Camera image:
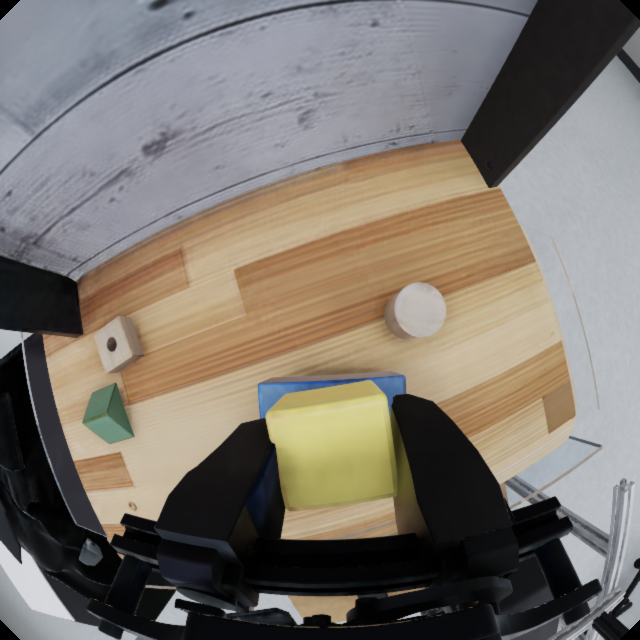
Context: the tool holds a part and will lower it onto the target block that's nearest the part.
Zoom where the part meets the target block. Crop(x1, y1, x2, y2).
crop(200, 320, 480, 600)
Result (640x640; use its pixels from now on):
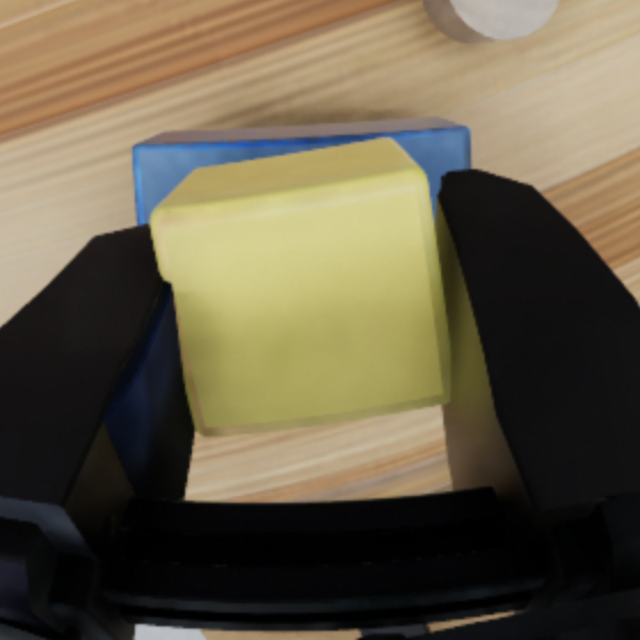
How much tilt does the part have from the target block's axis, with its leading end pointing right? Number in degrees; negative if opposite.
+0.7
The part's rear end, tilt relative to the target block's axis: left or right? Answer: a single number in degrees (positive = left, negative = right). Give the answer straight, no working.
+0.7
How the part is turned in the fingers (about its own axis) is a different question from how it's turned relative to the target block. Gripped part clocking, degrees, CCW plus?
+6.8°
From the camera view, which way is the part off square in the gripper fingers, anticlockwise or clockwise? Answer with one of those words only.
anticlockwise
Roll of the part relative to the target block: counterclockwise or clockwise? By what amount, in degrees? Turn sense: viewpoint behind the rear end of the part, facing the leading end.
counterclockwise, 6.5°
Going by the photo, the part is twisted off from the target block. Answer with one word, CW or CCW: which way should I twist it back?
CW
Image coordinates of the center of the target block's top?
(304, 217)
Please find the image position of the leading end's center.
(307, 245)
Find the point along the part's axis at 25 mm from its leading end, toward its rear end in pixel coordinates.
(306, 304)
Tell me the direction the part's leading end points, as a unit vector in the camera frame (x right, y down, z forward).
[0.05, 0.08, 1.00]
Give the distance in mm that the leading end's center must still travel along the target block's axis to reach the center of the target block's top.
Hard to tell from nearly end-on: roughly 11 to 24 mm. A side view would settle it.
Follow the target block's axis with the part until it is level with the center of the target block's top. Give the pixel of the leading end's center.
(307, 220)
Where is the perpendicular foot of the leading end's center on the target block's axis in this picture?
(305, 243)
